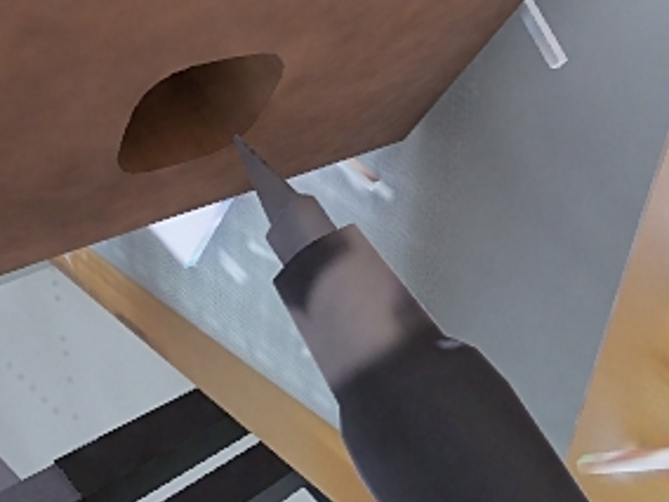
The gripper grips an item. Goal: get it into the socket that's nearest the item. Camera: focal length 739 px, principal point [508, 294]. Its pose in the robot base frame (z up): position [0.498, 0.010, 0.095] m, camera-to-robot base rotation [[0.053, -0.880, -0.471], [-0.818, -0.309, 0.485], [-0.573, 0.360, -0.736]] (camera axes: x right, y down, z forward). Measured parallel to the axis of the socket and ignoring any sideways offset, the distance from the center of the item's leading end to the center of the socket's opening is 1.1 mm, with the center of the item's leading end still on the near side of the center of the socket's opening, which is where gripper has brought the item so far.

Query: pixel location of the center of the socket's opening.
[202, 115]
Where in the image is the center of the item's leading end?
[234, 136]
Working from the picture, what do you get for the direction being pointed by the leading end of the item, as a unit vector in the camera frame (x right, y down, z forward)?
[-0.56, -0.83, -0.01]
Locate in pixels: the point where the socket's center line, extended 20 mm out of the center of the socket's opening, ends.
[306, 274]
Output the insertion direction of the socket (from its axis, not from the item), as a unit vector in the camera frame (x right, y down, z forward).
[-0.55, -0.83, 0.02]
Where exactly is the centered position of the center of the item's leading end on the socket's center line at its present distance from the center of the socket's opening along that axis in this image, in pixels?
[207, 124]
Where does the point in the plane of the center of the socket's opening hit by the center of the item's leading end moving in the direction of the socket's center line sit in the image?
[229, 128]
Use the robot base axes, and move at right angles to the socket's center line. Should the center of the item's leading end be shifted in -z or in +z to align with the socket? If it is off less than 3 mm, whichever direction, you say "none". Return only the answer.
+z
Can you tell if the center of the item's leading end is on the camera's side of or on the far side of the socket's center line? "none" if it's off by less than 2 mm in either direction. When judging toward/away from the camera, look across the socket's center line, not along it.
Far side
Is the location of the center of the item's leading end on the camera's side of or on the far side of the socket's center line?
Far side
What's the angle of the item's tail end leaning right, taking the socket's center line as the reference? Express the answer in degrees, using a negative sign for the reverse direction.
1
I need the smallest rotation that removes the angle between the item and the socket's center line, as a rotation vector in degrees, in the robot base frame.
[-1, 1, 1]
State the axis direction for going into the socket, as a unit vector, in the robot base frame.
[0.69, 0.72, 0.00]
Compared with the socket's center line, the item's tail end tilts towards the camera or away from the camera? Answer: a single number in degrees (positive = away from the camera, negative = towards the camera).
2
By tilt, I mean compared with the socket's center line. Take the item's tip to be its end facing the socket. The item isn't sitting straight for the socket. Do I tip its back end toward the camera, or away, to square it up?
Toward
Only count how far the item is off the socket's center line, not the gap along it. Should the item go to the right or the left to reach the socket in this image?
The left
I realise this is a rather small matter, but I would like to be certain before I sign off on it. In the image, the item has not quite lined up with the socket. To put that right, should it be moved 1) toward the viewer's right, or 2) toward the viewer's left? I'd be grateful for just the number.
2
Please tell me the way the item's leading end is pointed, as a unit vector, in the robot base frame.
[0.70, 0.71, 0.02]
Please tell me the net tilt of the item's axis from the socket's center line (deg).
2 deg
